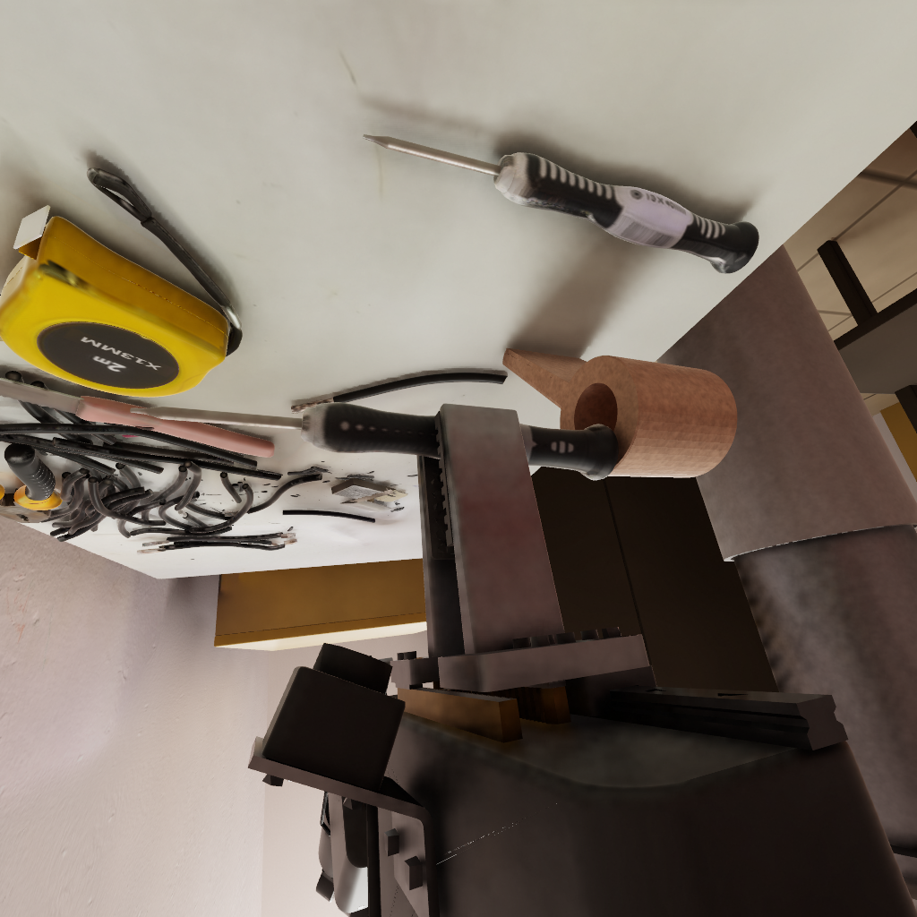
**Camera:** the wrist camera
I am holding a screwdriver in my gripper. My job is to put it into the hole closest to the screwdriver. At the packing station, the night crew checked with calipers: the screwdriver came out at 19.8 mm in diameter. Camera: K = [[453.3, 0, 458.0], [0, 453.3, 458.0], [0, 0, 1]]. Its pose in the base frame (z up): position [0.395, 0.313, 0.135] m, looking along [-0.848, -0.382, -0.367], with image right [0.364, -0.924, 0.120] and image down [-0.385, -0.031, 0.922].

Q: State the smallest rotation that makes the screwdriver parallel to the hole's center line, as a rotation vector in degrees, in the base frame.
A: [3, 0, 0]
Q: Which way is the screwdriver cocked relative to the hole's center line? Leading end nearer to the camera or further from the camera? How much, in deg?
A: 1.0° nearer
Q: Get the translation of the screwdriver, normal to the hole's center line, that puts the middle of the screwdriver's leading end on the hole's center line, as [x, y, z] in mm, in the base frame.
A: [-0.2, 0.0, -14.8]
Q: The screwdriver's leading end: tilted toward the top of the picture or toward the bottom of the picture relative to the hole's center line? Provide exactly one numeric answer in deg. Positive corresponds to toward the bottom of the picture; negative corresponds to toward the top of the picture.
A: +2.3
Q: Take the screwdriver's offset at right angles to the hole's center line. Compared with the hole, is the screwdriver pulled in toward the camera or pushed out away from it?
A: Pulled in
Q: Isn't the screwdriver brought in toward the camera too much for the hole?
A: Yes
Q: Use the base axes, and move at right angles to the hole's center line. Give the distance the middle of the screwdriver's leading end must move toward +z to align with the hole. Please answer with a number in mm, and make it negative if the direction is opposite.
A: -14.8
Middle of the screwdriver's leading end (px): (602, 452)
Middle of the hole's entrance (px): (594, 415)
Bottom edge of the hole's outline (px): (591, 448)
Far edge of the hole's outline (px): (574, 415)
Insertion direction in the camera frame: [0.92, 0.03, 0.38]
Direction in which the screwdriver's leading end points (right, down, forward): [0.93, 0.07, 0.37]
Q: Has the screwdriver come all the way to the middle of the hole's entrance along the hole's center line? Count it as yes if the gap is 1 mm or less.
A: Yes
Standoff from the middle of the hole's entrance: 0.8 mm
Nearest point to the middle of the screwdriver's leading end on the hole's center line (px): (592, 415)
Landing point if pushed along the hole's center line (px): (604, 452)
